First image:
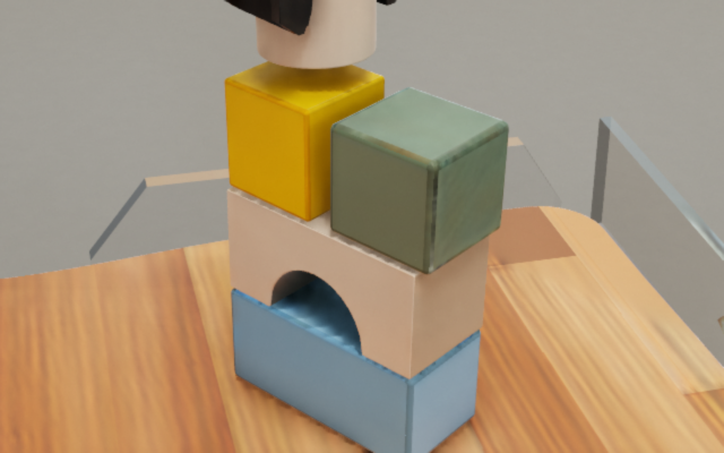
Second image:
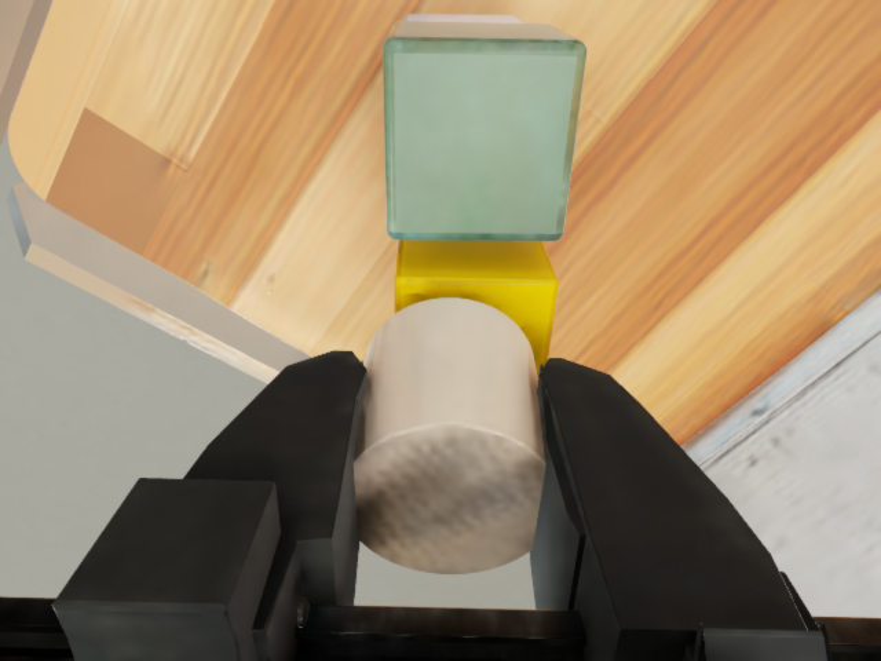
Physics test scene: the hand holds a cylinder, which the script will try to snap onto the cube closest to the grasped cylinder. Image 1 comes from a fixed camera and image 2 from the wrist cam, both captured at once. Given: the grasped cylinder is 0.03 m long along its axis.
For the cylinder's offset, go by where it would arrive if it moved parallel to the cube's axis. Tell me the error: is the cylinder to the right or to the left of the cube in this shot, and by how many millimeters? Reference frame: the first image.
To the right, 2.8 millimeters
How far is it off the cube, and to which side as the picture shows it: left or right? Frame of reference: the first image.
2.8 mm to the right
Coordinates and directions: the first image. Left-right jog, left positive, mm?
2.8 mm
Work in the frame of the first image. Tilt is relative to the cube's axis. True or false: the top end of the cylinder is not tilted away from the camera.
False
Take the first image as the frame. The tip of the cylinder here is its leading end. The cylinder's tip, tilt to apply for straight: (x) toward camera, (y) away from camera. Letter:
y
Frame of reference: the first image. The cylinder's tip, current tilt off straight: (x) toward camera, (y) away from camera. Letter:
x
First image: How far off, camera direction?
3.1 mm too far from the camera.
